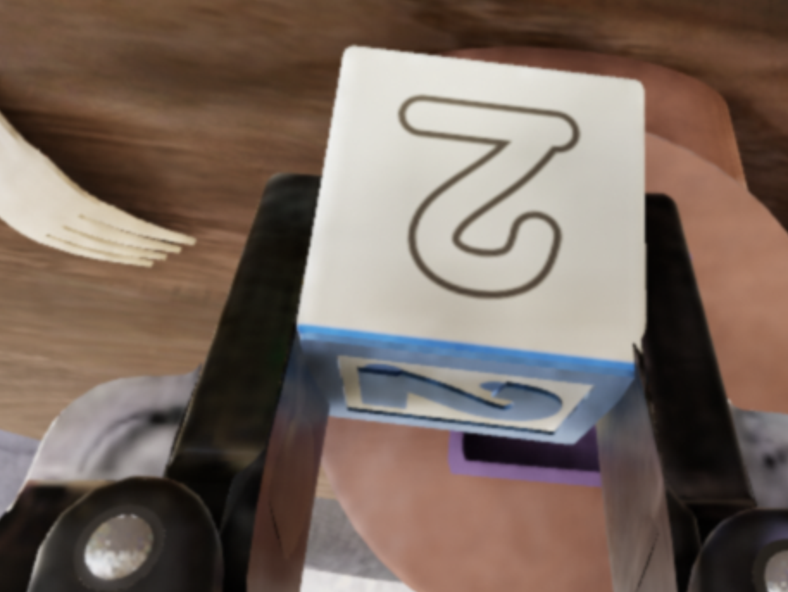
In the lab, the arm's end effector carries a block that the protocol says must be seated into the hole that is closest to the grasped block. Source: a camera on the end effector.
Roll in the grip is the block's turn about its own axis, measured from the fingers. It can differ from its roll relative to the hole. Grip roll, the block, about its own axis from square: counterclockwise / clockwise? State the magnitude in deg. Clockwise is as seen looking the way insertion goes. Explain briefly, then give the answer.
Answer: Across its leading end, its midline runs from x=337, y=294 to x=579, y=320
Square in the fingers, that would run from x=337, y=299 to x=579, y=315
So it's rolled about 2° clockwise
Answer: clockwise, 2°
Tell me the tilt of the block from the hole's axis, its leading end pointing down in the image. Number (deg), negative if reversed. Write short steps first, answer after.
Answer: Leading end at x=459, y=307
30 mm back along its center line: x=484, y=192
If it were straight, that would be at x=470, y=219
The difference has a component of 27.5 px up in the image
At about 10.11 px/mm, that's 27.5 / 10.11 = 2.7 mm
Its rear end leans asin(2.7 / 30) = 5° that way, so its leading end points down in the image
Answer: 5
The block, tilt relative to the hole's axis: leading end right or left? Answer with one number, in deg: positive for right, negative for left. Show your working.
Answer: Leading end at x=459, y=307
30 mm back along its center line: x=484, y=192
If it were straight, that would be at x=470, y=219
The difference has a component of 14.0 px right
At about 10.9 px/mm, that's 14.0 / 10.9 = 1.3 mm
Its rear end leans asin(1.3 / 30) = 2° that way, so its leading end points left
Answer: -2
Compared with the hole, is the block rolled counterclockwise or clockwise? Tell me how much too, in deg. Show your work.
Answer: Across its leading end, its midline runs from x=337, y=294 to x=579, y=320
Matched to the hole, that would run from x=337, y=297 to x=579, y=317
So it's rolled about 1° clockwise
Answer: clockwise, 1°
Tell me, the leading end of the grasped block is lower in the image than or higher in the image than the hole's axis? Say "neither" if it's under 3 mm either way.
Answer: neither
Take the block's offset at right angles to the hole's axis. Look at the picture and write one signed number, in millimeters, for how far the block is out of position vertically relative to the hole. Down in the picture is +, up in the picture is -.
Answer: -1.2 mm
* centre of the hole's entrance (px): x=575, y=356
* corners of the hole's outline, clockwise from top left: x=474, y=244, x=679, y=259, x=685, y=479, x=461, y=462
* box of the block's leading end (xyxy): [318, 184, 582, 446]
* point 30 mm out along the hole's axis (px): x=617, y=301
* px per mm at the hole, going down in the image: 6.6
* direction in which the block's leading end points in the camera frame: [-0.06, 0.42, 0.91]
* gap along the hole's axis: 22.5 mm
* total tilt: 6°
